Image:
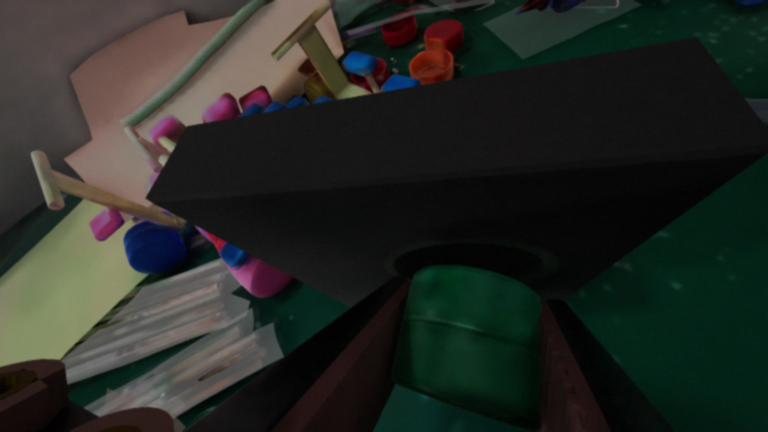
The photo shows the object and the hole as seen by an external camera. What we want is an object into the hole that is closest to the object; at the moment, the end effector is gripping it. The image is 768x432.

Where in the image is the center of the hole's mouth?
(464, 270)

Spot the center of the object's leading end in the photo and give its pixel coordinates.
(472, 288)

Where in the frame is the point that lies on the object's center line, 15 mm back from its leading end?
(464, 348)

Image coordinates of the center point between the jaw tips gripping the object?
(468, 326)

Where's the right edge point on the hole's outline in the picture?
(543, 270)

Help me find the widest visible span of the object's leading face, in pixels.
130

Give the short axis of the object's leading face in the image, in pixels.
39

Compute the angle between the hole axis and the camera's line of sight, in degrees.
72.5

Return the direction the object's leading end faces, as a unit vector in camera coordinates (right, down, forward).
[0.29, -0.83, 0.47]

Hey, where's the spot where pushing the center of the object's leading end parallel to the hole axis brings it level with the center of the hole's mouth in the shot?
(471, 273)

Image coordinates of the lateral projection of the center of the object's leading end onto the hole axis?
(464, 285)

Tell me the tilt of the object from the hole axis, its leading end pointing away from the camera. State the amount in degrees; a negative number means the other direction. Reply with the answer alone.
4.6

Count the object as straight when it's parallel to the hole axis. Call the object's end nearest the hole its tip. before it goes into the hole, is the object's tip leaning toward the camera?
no

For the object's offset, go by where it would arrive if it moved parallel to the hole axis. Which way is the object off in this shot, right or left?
It's off to the right.

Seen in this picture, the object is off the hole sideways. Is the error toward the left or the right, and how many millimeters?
Toward the right, 1.9 mm

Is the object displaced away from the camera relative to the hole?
Yes

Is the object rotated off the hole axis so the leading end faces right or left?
Right
